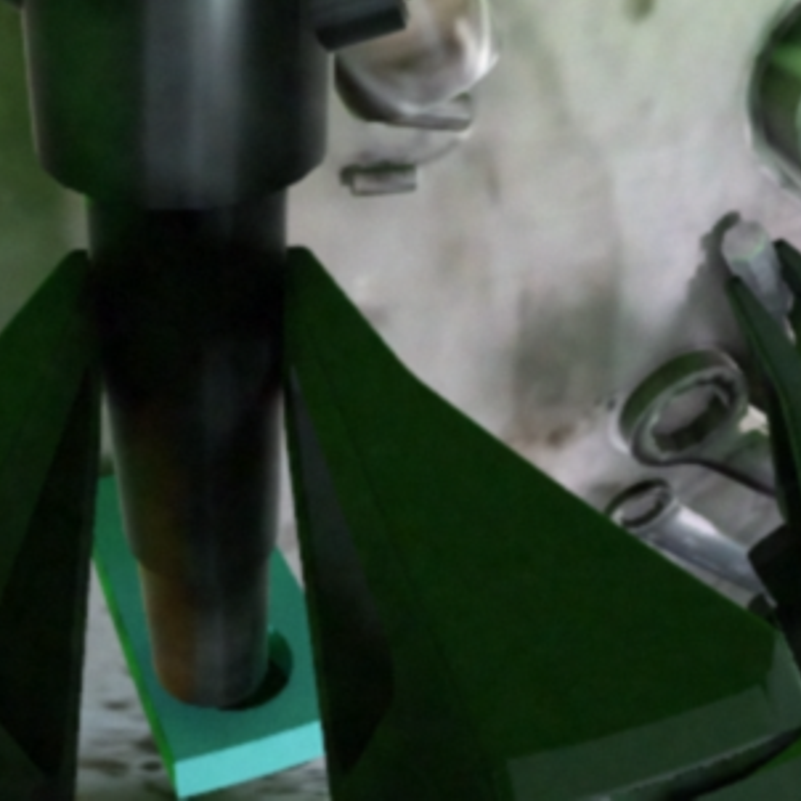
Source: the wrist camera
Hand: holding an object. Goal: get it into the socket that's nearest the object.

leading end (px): (210,664)
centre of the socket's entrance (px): (231,661)
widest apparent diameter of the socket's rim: 123 px
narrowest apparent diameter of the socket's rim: 95 px
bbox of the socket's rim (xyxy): [169, 615, 293, 710]
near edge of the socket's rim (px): (231,711)
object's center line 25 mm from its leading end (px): (206,598)
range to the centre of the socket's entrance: 18.9 cm
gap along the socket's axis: 8.8 mm
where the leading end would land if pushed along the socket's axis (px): (210,684)
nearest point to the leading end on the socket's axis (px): (232,641)
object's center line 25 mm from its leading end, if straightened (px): (209,597)
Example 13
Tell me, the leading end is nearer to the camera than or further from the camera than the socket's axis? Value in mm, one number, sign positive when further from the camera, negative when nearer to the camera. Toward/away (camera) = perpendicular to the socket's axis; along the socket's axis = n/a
-5.8
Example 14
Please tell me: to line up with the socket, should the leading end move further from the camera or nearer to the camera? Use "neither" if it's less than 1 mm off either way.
further
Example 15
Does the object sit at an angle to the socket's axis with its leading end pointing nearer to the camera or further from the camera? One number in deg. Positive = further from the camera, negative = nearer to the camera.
0.7
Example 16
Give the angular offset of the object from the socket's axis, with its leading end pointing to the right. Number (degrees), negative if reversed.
1.3
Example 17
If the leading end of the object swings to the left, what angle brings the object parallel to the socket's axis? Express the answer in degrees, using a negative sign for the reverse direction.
1.3
